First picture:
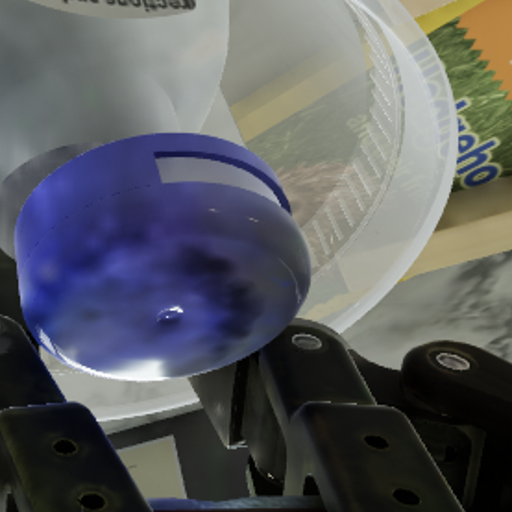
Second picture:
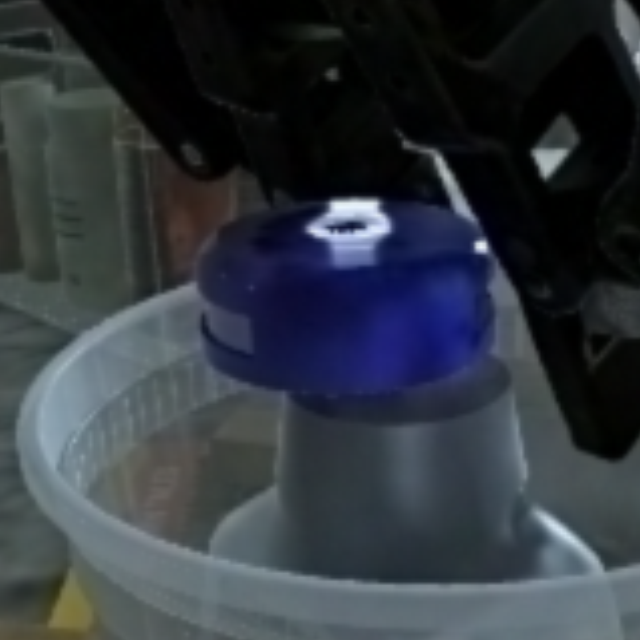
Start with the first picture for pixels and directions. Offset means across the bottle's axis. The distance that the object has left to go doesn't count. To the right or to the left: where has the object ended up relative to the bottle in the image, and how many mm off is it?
To the right, 8.3 mm
